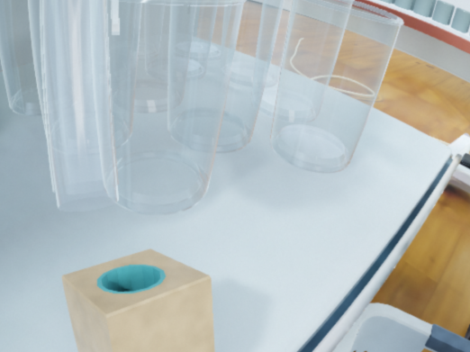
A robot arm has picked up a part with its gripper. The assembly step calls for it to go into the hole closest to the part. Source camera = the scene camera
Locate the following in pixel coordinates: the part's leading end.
(88, 203)
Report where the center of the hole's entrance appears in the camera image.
(131, 278)
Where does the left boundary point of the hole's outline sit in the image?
(100, 282)
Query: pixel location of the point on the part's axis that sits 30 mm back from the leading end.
(74, 31)
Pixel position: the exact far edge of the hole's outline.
(128, 266)
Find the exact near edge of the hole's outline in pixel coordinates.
(134, 291)
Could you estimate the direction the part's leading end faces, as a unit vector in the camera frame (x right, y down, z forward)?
[0.04, 0.95, 0.31]
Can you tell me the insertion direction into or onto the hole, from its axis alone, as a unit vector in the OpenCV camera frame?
[0.05, 0.95, 0.31]
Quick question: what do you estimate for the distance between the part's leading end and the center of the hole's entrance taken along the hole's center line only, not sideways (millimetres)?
18.0 mm
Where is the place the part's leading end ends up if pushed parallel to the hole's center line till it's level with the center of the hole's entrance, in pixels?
(102, 296)
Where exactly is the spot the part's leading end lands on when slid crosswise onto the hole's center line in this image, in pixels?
(120, 192)
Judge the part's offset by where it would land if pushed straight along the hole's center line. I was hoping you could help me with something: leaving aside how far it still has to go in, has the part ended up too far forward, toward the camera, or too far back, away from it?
forward
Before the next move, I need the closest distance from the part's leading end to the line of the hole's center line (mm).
9.1 mm
